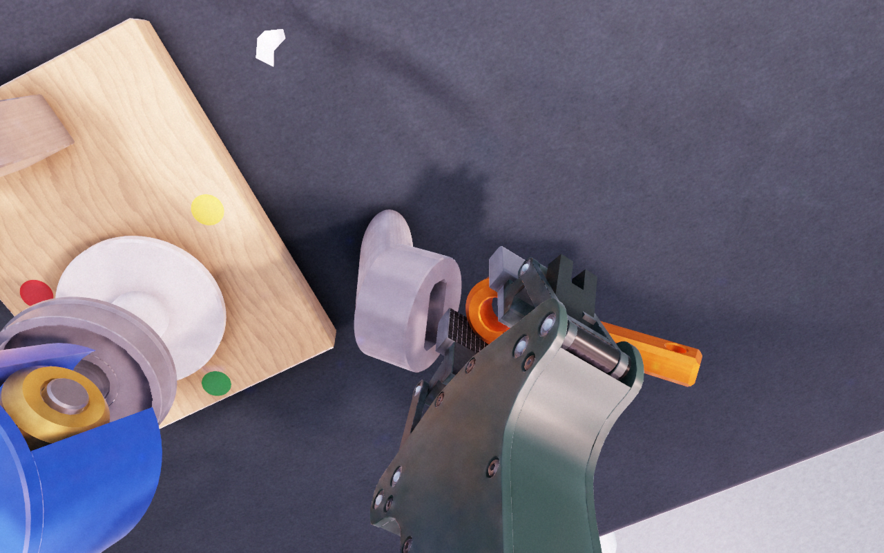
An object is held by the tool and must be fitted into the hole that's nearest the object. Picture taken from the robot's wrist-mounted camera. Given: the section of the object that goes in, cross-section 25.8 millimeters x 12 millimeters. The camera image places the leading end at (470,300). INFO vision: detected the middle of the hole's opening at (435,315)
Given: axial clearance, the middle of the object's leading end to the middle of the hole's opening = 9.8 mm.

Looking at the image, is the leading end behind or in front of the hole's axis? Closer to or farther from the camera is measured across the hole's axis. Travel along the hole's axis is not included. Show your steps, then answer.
Leading end at (470,300), hole at (435,315)
Gap along the axis ≈ 9.8 mm
Pushed straight in, it lands at (446,293)
Its miss has a component of 4.4 px away from the viewer
Scale that way ≈ 1.02 px/mm
Offset = 4.4 / 1.02 = 4.3 mm
So: Behind
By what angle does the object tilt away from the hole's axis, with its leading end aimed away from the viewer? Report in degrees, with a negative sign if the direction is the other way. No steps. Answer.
1
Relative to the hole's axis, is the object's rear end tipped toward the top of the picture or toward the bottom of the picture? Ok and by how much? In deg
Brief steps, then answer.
Leading end at (470,300)
50 mm back along its center line: (602,340)
If it were straight, that would be at (602,340)
The difference has a component of 0.3 px toward the top of the picture
At about 2.95 px/mm, that's 0.3 / 2.95 = 0.1 mm
Its rear end leans asin(0.1 / 50) = 0° that way
So: 0°
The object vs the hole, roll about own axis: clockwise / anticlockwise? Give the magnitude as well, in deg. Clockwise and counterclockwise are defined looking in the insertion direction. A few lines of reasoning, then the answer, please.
Across its leading end, its midline runs from (467,315) to (472,285)
Matched to the hole, that would run from (468,315) to (472,285)
So it's rolled about 2° clockwise
So: Clockwise, 2°
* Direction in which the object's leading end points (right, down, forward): [-0.88, -0.25, 0.41]
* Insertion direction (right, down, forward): [-0.88, -0.26, 0.39]
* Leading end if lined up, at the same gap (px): (458,322)
